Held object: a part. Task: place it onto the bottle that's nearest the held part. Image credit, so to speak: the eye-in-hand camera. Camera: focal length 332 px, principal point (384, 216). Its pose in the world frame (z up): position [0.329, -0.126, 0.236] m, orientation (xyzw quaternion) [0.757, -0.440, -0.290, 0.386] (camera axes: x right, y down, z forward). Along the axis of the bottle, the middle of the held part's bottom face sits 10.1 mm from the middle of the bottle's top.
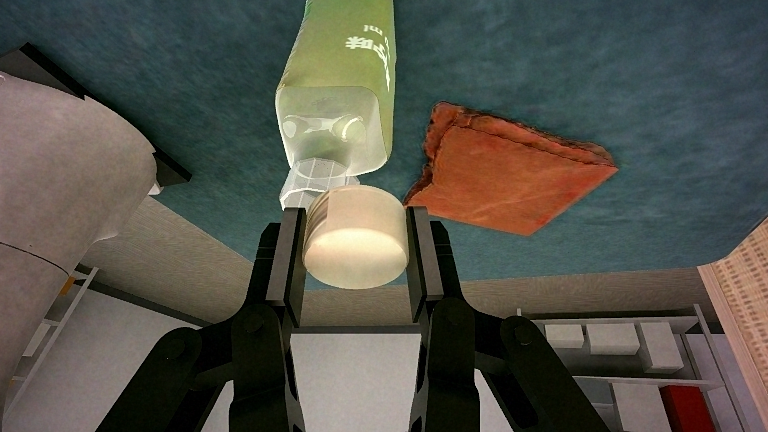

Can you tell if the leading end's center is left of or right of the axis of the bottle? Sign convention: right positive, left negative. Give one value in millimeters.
16.5

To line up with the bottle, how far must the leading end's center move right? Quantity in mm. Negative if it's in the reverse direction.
-16.5

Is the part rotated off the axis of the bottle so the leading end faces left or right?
Left

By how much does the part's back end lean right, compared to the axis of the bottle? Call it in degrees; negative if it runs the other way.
5

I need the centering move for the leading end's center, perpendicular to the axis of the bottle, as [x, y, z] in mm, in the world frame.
[-18.6, 12.5, 0.0]

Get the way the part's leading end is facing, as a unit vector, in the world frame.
[-0.20, 0.05, -0.98]

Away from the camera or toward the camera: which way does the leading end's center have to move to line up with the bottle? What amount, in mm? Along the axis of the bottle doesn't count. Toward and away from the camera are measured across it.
15.2 mm away

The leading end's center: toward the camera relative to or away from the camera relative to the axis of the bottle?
Toward

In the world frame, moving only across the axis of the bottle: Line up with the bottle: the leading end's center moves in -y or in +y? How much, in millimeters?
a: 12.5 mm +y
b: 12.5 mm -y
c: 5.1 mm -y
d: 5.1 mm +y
a

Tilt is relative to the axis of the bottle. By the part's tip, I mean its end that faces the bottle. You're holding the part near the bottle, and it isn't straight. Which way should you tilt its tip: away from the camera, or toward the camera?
toward

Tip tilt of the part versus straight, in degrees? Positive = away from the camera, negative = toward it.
+11°

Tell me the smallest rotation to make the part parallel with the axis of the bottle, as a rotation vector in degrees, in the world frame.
[-3, -12, 0]
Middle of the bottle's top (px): (318, 210)
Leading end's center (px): (357, 220)
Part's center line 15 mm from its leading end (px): (356, 252)
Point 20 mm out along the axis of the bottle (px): (308, 251)
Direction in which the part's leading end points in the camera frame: [-0.04, -0.75, 0.66]
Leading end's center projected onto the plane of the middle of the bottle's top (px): (360, 199)
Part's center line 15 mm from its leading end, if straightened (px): (351, 255)
